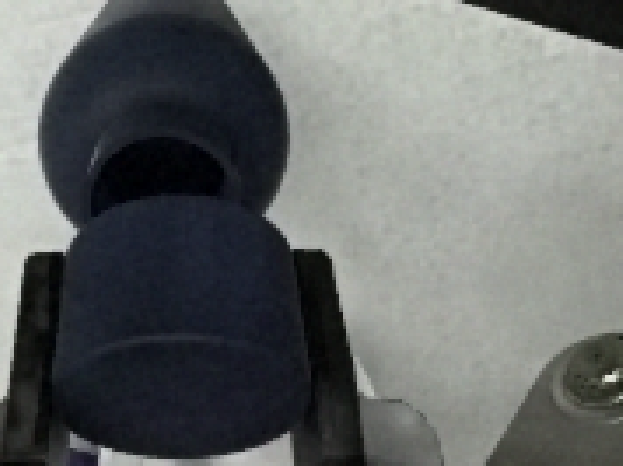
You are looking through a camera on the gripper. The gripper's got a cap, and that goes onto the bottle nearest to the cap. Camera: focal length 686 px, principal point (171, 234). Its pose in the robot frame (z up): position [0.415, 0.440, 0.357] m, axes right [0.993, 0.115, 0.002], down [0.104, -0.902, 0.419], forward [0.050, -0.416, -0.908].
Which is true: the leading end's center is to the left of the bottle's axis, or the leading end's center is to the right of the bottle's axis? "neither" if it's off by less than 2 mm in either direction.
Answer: Right
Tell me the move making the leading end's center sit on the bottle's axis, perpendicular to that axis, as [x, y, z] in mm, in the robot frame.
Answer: [-3.5, 0.2, 0.0]
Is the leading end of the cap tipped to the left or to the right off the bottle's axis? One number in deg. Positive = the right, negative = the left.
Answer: 0
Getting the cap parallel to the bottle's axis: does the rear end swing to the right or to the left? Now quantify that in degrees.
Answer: 0°
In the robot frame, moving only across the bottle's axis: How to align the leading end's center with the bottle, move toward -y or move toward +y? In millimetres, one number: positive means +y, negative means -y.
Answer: 0.2
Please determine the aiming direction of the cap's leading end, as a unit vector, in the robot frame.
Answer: [-0.05, 0.42, -0.91]
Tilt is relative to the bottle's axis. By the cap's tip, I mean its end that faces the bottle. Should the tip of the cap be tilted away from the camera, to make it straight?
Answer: Yes
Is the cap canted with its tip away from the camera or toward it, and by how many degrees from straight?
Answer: Tip toward the camera, 25°
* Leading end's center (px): (179, 269)
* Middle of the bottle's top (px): (162, 206)
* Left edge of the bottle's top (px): (80, 206)
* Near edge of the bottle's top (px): (162, 126)
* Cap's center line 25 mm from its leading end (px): (180, 391)
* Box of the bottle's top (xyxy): [81, 127, 244, 278]
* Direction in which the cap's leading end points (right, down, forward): [0.00, -0.76, 0.65]
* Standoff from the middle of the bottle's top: 29.5 mm
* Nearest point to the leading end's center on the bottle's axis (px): (161, 266)
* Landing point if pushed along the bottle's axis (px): (177, 208)
